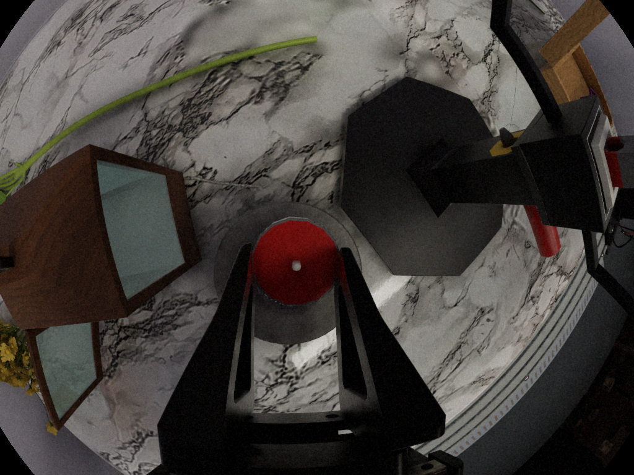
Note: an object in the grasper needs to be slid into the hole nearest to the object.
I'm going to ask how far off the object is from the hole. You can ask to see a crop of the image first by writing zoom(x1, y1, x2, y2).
zoom(160, 150, 380, 370)
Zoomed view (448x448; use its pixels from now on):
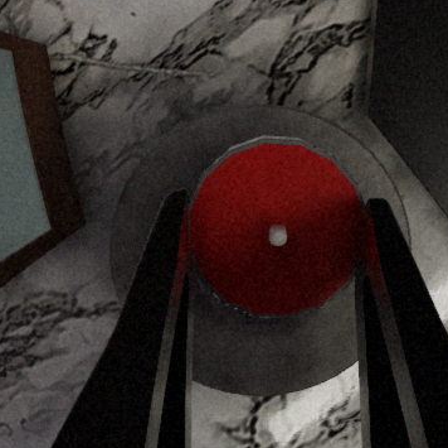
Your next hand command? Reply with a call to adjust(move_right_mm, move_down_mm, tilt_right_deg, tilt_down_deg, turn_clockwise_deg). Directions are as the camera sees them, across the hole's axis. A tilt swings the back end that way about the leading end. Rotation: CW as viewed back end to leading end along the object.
adjust(-2.9, 18.1, 1, 1, 0)
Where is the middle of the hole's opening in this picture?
(261, 262)
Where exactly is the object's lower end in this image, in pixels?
(275, 218)
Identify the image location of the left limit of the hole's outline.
(192, 263)
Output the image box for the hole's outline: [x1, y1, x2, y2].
[193, 194, 329, 325]
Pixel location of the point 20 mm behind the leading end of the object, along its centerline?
(278, 238)
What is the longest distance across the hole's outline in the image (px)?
138 px
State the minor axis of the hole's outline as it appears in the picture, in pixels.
130 px
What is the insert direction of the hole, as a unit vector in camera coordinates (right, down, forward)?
[-0.14, -0.13, 0.98]
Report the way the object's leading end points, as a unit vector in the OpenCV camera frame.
[-0.12, -0.12, 0.99]
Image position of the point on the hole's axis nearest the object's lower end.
(264, 293)
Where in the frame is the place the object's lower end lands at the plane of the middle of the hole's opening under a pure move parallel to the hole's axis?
(270, 200)
